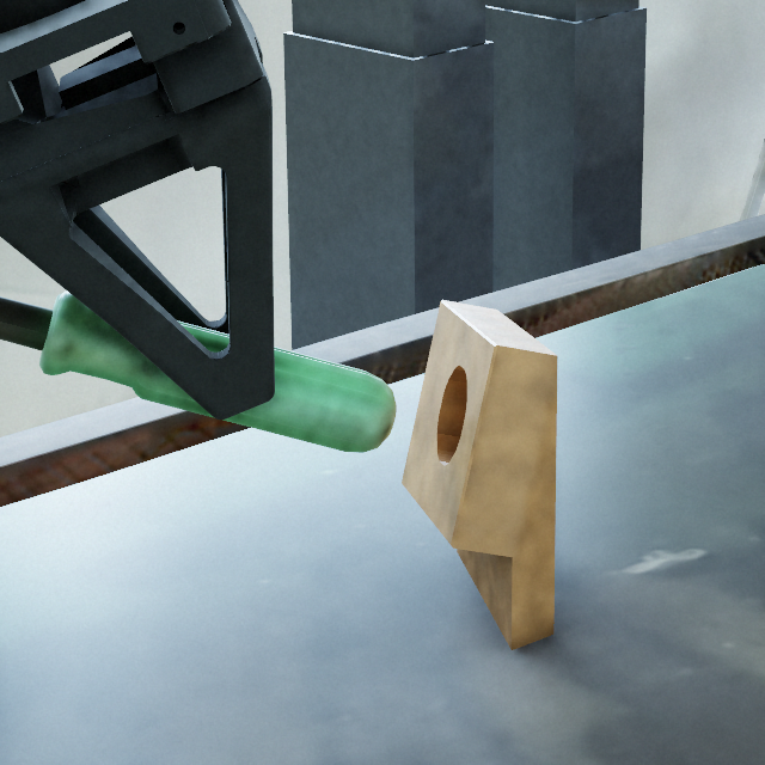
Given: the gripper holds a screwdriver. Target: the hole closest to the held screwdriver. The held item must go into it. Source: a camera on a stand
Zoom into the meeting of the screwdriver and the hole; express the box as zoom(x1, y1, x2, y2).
zoom(260, 320, 520, 580)
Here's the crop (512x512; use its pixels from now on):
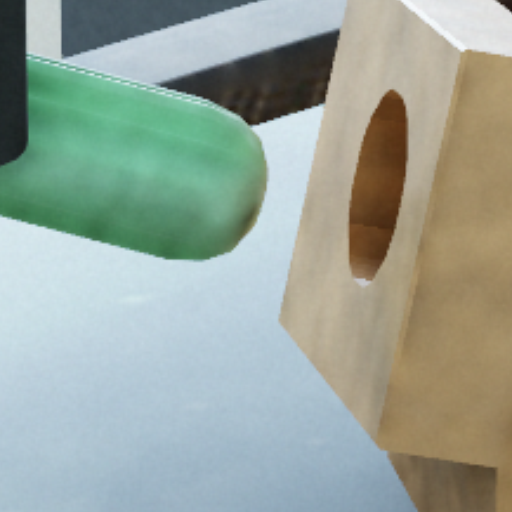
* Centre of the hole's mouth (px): [377, 187]
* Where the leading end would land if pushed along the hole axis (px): [370, 217]

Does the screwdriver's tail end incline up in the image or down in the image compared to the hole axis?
Up

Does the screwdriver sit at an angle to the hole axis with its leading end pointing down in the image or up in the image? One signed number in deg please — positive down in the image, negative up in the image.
5
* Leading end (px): [260, 199]
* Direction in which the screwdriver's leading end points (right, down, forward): [0.95, 0.25, 0.19]

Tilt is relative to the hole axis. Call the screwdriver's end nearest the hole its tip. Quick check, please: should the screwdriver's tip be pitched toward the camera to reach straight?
No
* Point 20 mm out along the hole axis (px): [216, 160]
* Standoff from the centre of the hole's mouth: 13.7 mm
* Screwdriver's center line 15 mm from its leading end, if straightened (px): [139, 178]
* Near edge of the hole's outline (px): [403, 191]

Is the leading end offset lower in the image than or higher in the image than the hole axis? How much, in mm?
3.6 mm lower

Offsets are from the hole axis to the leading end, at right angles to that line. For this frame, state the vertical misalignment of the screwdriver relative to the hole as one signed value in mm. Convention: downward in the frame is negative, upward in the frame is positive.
-3.6 mm
